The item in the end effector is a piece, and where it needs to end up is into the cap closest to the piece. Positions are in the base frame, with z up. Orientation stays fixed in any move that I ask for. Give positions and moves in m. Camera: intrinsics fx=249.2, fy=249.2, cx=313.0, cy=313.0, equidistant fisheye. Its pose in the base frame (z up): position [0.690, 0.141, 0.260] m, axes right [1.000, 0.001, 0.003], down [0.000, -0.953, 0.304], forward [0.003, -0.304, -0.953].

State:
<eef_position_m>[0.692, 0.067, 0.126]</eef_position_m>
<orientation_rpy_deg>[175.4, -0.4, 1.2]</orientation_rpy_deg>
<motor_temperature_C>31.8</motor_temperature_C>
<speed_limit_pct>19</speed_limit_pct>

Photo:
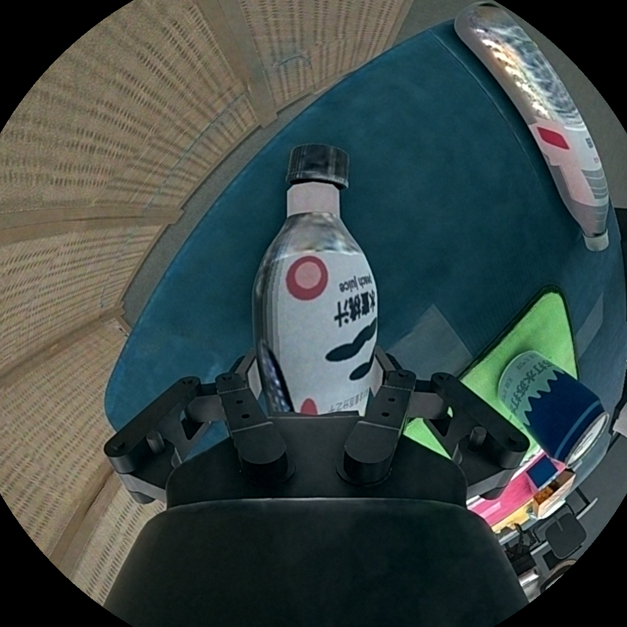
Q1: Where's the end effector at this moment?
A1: [0.692, 0.067, 0.126]
